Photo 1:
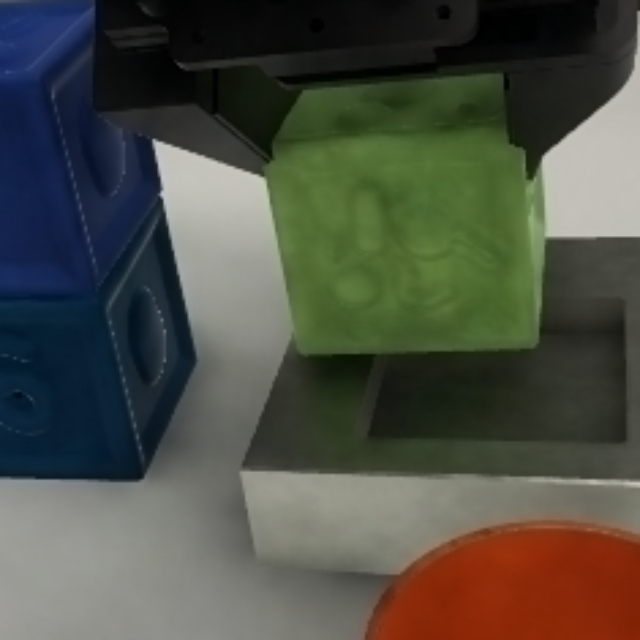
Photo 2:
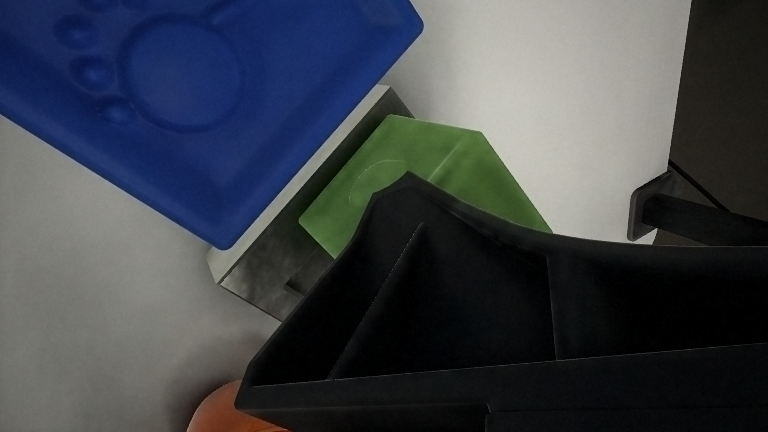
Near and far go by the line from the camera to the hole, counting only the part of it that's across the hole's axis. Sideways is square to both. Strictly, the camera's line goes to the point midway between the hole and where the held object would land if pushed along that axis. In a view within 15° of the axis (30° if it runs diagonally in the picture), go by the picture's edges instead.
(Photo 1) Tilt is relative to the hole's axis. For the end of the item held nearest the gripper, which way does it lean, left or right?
left

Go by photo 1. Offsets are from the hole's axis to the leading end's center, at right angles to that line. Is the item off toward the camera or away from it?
away

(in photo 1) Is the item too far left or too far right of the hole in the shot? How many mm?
Left, 14.3 mm

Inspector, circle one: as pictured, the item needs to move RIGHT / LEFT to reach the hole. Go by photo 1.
Right
